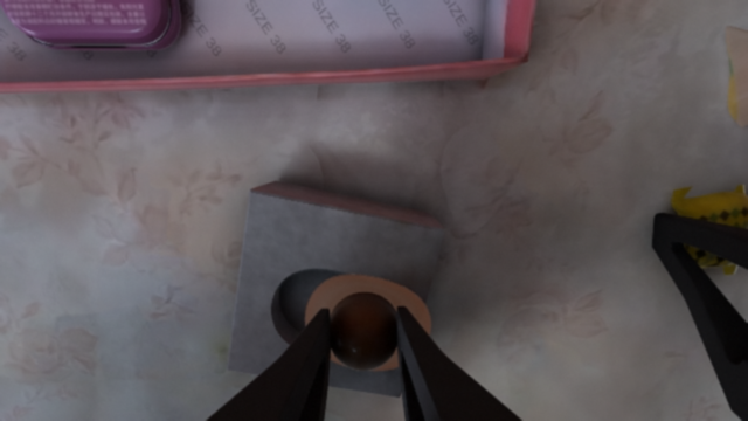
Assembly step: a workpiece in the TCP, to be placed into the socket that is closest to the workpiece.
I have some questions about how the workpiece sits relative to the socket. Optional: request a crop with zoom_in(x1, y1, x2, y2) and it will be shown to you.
zoom_in(180, 81, 520, 421)
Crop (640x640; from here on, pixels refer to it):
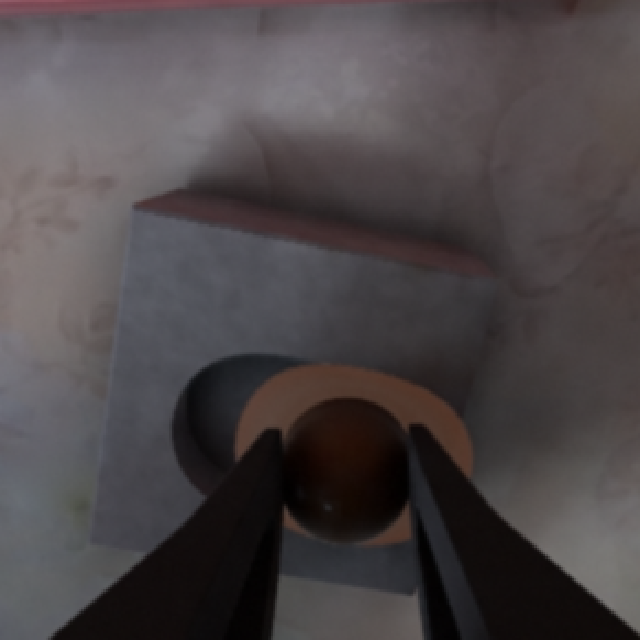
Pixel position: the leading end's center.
[354, 452]
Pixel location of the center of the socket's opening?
[290, 439]
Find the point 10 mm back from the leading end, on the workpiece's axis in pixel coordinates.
[355, 478]
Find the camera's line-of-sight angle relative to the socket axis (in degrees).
32
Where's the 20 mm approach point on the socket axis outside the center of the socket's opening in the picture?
[278, 501]
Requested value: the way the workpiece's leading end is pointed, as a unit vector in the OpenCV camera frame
[-0.02, -0.13, 0.99]
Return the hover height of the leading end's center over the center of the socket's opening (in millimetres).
4.2
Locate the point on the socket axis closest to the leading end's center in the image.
[288, 450]
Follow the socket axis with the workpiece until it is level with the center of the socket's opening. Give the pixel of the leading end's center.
[354, 440]
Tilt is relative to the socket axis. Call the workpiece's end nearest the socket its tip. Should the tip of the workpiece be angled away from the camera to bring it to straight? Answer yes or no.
no
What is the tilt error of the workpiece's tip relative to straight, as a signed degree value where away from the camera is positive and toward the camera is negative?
+4°
